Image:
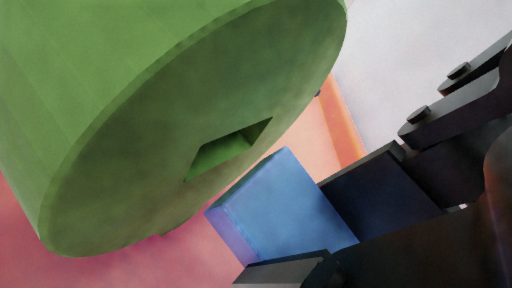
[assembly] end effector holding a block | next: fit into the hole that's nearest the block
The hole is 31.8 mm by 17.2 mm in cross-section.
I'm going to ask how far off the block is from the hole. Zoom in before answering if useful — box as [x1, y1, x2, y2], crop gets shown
[80, 8, 360, 288]
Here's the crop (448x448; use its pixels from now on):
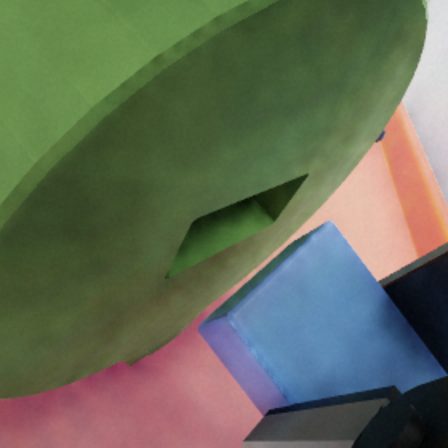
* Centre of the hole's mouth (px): (242, 222)
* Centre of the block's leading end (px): (265, 269)
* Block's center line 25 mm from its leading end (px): (347, 377)
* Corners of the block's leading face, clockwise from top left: (191, 328), (291, 241), (332, 216), (224, 313)
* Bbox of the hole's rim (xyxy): [161, 172, 311, 282]
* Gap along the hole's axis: 9.5 mm
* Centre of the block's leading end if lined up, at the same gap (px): (275, 259)
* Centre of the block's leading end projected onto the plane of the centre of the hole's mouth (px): (232, 232)
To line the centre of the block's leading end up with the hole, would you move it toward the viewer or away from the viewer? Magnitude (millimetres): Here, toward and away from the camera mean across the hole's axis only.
Toward, 0.5 mm
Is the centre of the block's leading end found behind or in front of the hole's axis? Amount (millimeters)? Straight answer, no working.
Behind, 0.5 mm
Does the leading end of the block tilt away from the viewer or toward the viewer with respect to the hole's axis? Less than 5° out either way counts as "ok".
Toward
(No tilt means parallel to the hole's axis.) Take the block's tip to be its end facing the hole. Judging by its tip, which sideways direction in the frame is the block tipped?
Right
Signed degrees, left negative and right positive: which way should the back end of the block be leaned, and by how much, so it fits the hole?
+4°
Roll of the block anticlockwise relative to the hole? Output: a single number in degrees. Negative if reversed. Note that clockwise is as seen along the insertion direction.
+11
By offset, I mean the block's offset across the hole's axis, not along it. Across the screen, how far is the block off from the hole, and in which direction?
2.6 mm to the left
